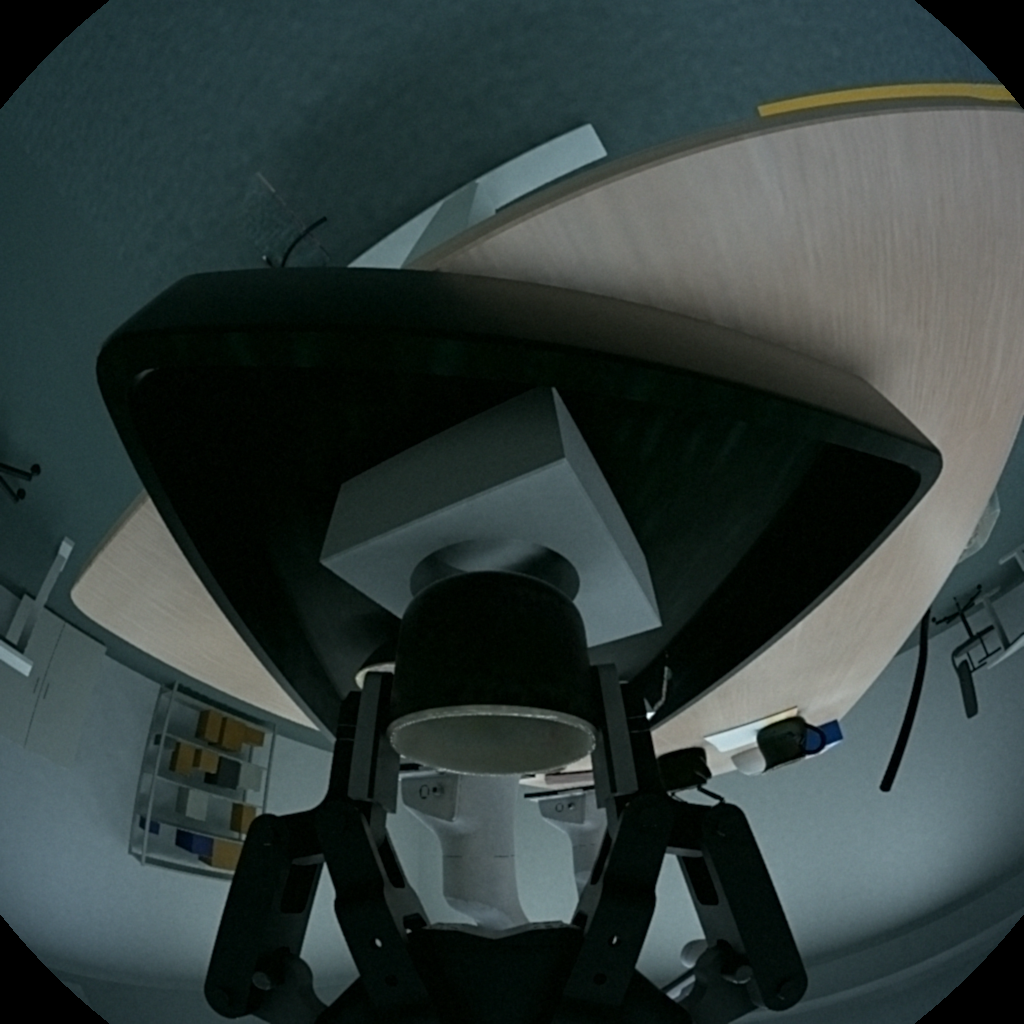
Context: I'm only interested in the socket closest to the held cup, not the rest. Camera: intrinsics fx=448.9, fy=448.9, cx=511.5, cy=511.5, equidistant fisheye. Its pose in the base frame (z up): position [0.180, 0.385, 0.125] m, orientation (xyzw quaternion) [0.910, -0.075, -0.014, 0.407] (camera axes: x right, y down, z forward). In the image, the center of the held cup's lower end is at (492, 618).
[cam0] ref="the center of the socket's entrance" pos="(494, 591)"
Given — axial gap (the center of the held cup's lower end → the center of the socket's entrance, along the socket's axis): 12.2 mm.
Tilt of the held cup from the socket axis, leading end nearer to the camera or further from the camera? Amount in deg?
6 deg further
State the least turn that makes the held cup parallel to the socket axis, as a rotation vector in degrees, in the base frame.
[6, 0, 0]
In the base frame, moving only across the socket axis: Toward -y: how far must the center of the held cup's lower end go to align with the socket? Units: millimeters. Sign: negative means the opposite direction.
3.0
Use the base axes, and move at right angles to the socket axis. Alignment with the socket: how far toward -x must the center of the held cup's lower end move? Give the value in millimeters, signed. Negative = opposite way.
-0.3
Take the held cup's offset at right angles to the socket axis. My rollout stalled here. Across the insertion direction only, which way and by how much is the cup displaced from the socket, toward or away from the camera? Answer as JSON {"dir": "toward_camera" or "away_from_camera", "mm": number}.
{"dir": "toward_camera", "mm": 2.9}
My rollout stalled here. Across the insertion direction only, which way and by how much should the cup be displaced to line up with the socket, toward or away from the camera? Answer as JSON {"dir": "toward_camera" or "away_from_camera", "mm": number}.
{"dir": "away_from_camera", "mm": 2.9}
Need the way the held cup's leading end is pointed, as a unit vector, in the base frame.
[0.00, -0.11, -0.99]
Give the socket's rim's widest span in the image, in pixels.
170
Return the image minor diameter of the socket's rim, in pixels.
92
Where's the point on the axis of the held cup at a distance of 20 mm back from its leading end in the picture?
(492, 674)
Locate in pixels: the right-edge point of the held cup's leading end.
(573, 618)
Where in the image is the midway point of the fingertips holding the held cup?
(490, 693)
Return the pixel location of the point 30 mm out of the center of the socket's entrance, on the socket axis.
(496, 673)
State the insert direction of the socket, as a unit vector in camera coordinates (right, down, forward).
[-0.04, -0.74, 0.67]
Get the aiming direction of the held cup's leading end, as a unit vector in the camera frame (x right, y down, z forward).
[-0.01, -0.67, 0.74]
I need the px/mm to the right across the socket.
2.9
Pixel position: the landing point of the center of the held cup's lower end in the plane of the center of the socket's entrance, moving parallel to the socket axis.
(492, 586)
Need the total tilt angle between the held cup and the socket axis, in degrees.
6
